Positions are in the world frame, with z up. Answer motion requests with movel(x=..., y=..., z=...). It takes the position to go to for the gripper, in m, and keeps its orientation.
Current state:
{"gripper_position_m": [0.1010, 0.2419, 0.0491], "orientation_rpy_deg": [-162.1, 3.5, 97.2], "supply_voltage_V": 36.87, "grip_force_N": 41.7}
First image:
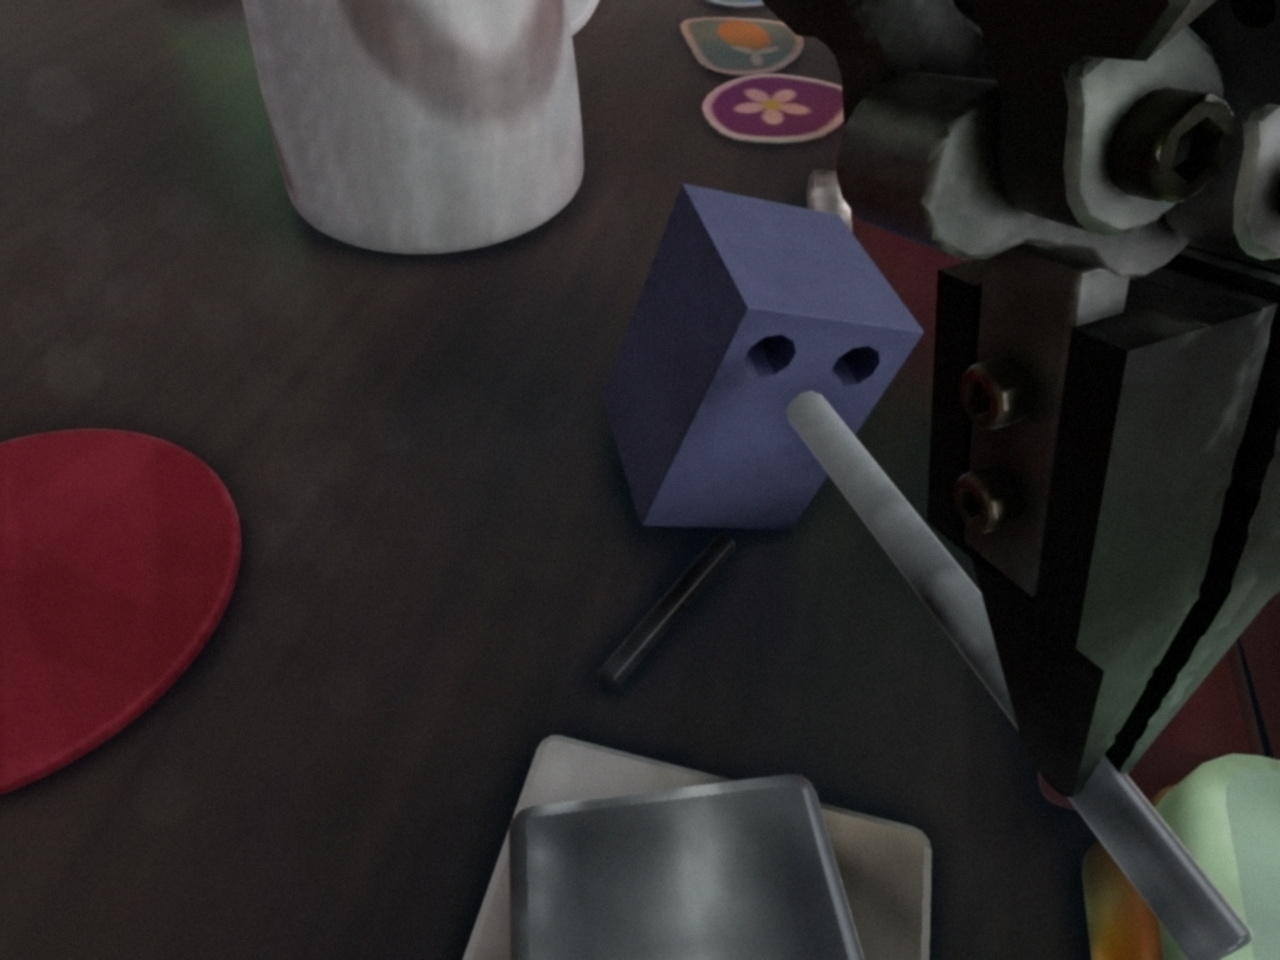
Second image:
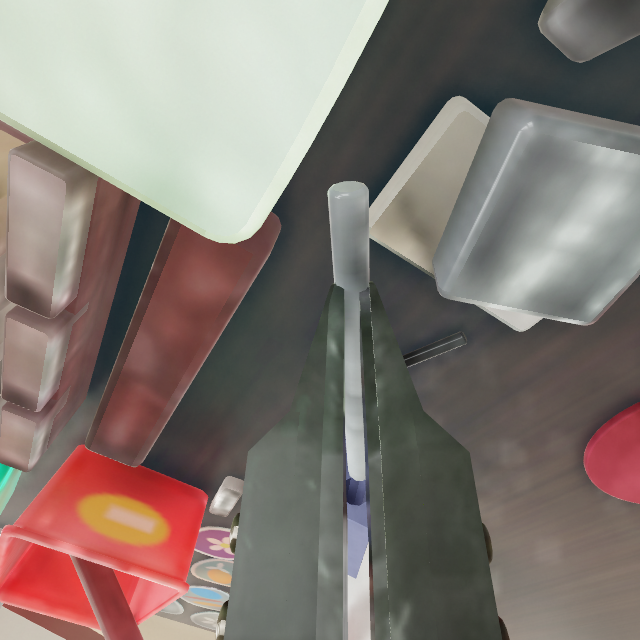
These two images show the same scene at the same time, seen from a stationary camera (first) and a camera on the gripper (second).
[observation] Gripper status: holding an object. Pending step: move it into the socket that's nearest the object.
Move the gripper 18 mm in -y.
movel(x=0.1010, y=0.2239, z=0.0491)
